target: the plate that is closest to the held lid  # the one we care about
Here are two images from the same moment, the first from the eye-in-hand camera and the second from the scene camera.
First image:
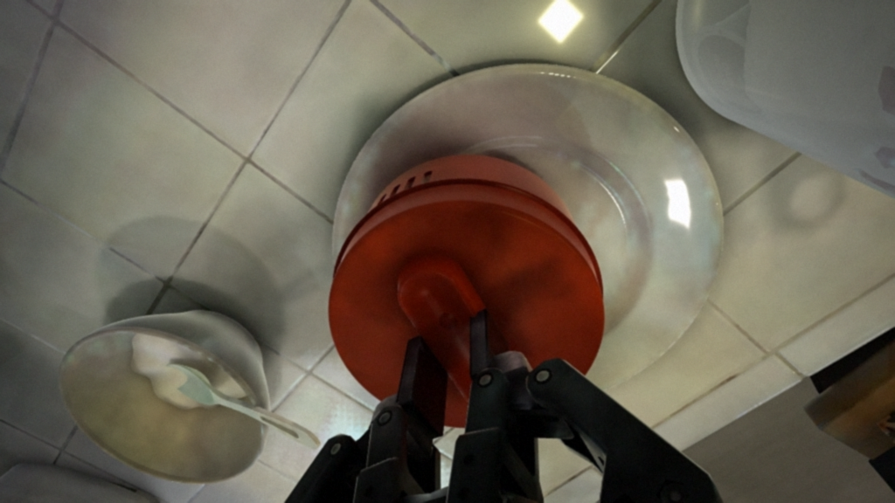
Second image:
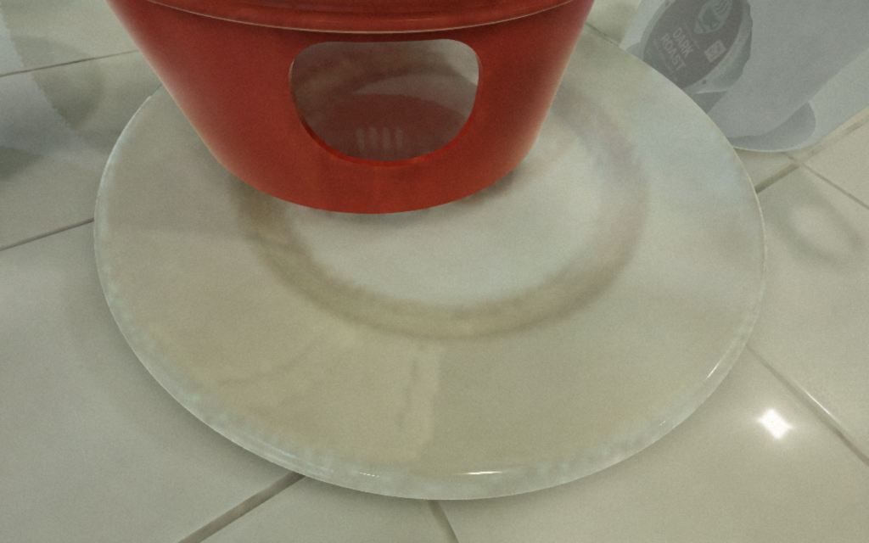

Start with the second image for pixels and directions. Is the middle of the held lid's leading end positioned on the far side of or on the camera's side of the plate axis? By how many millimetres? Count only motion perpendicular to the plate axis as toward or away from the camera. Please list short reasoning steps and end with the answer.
The second image: leading end at (378, 84), plate at (444, 132)
The first image: leading end at (467, 262), plate at (518, 272)
Let g be the gap along the axis, d the offset away from the second image's camera, and s the offset to the right in the second image
s ≈ -23.3 mm
In the second image it looks 13.1 mm out along the axis: 0.8 g + 0.59 d + 0.07 s = 13.1
In the first image it looks -8.6 mm out along the axis: 0.5 g - 0.85 d - 0.16 s = -8.6
Solving: g = 5.4 mm, d = 17.7 mm
So: 17.7 mm to the far side

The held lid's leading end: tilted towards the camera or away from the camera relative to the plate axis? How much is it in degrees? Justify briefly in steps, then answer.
Leading end at (378, 84)
20 mm back along its center line: (372, 17)
If it were straight, that would be at (372, 17)
The difference has a component of 0.3 px away from the camera
At about 1.62 px/mm, that's 0.3 / 1.62 = 0.2 mm
Its back end leans asin(0.2 / 20) = 1° that way, so its leading end points towards the camera
So: 1 deg towards
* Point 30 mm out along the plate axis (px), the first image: (522, 302)
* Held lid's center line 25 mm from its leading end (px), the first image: (466, 286)
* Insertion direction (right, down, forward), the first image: [0.07, -0.46, 0.88]
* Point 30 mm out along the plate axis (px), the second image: (455, 33)
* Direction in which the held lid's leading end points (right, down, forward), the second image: [-0.06, 0.49, 0.87]
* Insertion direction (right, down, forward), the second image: [-0.06, 0.48, 0.87]
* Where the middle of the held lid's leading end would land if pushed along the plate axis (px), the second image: (380, 98)
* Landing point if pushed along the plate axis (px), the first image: (468, 257)
